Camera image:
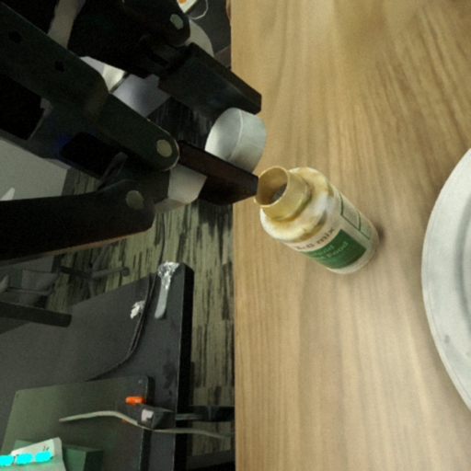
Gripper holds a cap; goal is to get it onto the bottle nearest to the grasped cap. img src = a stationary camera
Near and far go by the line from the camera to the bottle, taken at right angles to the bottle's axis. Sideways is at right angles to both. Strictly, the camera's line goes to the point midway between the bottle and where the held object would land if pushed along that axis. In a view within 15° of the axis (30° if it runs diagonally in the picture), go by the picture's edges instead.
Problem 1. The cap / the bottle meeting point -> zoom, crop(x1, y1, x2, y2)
crop(180, 50, 360, 230)
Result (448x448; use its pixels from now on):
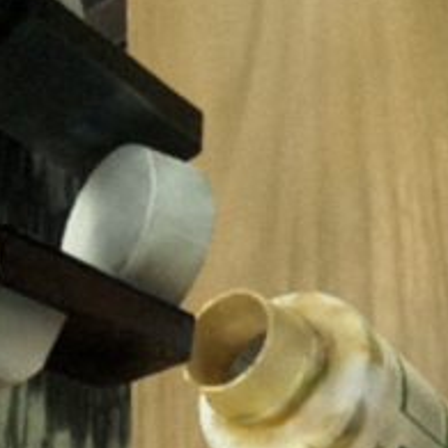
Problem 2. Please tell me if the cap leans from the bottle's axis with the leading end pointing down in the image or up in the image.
Up
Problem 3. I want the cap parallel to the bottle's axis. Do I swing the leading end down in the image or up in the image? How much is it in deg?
Down, 13.1 degrees
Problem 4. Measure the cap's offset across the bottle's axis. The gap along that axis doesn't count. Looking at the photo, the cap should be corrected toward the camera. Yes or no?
No
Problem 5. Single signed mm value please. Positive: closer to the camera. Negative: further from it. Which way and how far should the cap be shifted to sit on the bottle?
-8.9
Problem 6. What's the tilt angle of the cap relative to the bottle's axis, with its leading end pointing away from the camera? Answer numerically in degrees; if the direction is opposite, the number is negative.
-7.9
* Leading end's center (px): [162, 250]
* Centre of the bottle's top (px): [223, 339]
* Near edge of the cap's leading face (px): [198, 280]
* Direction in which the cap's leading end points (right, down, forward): [0.82, 0.21, 0.53]
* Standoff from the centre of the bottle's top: 0.0317 m
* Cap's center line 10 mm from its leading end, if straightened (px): [121, 218]
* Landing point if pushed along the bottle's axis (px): [268, 334]
